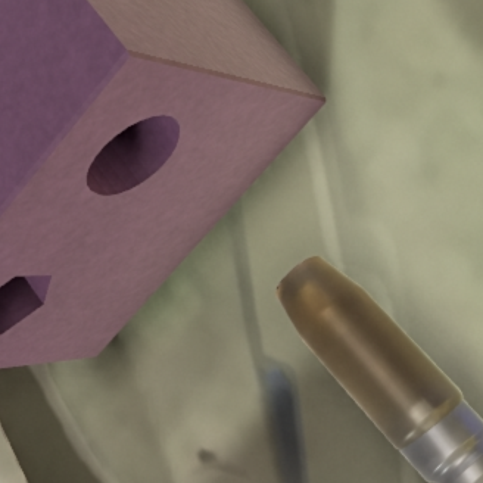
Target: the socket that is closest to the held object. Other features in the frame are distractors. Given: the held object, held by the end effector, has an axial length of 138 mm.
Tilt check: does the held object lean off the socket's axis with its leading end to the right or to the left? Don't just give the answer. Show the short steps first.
Leading end at (295, 273)
20 mm back along its center line: (432, 424)
If it were straight, that would be at (421, 431)
The difference has a component of 13.1 px to the right
At about 10.63 px/mm, that's 13.1 / 10.63 = 1.2 mm
Its rear end leans asin(1.2 / 20) = 3° that way, so its leading end points to the left
Answer: left
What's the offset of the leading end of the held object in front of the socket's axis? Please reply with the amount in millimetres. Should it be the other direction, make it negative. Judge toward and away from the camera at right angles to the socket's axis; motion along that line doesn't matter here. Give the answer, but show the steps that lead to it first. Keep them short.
Leading end at (295, 273), socket at (134, 156)
Gap along the axis ≈ 22.3 mm
Pushed straight in, it lands at (169, 115)
Its miss has a component of 11.5 px toward the viewer
Scale that way ≈ 4.5 px/mm
Offset = 11.5 / 4.5 = 2.6 mm
Answer: 2.6
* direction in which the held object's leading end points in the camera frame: [-0.65, -0.71, 0.27]
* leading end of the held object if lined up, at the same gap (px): (256, 314)
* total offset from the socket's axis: 6.1 mm
